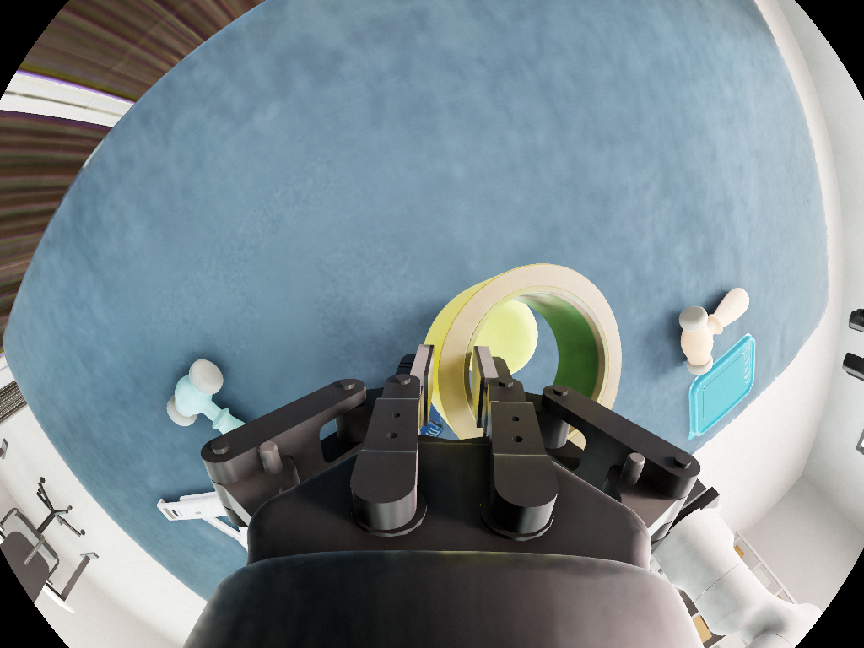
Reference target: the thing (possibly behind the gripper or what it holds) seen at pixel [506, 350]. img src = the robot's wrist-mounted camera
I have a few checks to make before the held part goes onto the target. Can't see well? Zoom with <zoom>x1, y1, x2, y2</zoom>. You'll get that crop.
<zoom>350, 200, 640, 490</zoom>
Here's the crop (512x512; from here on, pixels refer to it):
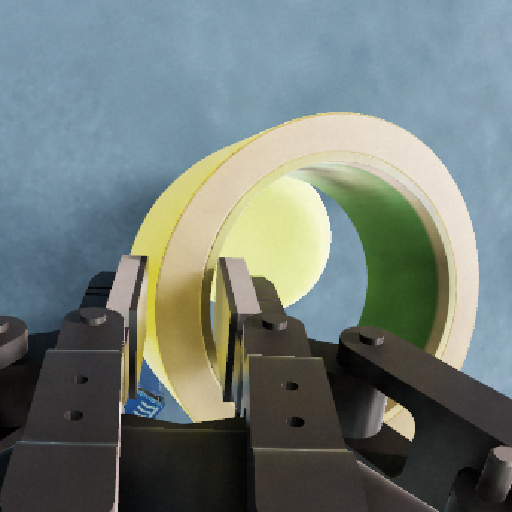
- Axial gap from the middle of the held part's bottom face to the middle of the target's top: 17.1 mm
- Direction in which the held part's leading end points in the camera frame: [-0.17, 0.01, 0.98]
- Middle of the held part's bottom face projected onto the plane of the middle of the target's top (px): (262, 265)
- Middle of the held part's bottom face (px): (274, 283)
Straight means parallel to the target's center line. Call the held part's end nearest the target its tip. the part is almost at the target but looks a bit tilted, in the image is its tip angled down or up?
its tip is angled down.
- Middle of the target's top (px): (275, 265)
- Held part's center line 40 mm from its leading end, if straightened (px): (312, 338)
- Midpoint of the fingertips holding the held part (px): (182, 301)
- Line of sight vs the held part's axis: 23 deg
